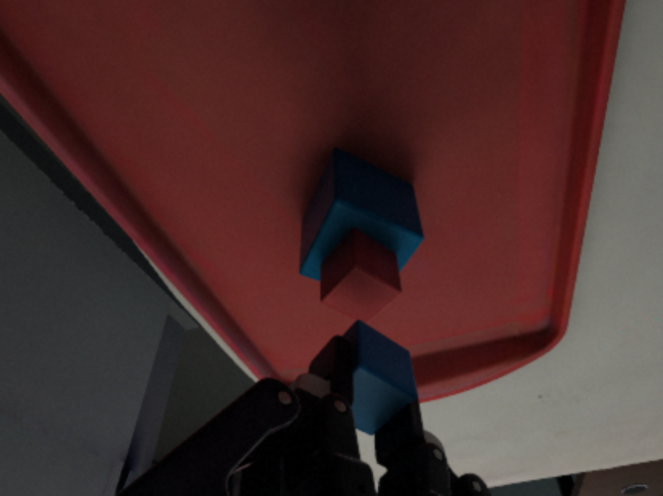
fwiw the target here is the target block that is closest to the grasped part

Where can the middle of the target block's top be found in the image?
(361, 298)
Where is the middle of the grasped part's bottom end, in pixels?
(363, 356)
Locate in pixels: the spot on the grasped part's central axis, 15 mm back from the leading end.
(365, 379)
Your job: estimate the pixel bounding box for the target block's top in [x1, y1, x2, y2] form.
[318, 264, 403, 326]
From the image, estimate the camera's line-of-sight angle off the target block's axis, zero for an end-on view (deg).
44
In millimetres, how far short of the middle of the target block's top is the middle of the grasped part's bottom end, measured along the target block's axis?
35.1 mm
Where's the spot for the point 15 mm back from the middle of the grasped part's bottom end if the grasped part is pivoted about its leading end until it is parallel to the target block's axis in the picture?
(365, 384)
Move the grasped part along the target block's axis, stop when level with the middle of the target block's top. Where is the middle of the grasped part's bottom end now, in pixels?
(360, 298)
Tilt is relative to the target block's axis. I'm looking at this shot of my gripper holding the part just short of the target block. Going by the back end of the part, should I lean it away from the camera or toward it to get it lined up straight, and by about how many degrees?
Away from the camera, 13°
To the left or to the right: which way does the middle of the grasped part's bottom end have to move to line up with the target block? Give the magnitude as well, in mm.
0.4 mm right
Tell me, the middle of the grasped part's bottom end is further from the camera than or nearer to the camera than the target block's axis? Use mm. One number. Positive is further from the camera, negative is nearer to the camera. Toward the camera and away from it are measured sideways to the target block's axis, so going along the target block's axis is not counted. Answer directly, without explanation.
+0.5
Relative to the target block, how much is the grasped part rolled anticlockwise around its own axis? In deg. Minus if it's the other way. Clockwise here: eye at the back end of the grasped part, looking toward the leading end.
0
